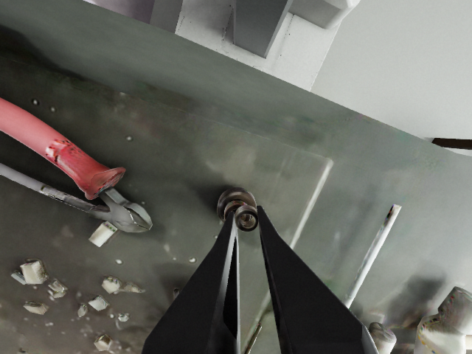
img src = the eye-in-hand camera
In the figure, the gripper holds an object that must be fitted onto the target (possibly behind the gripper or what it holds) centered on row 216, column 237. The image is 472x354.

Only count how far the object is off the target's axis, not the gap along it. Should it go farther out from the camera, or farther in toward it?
Farther out from the camera, 2 mm.
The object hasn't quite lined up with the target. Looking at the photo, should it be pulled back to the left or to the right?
It should be pulled back to the left.
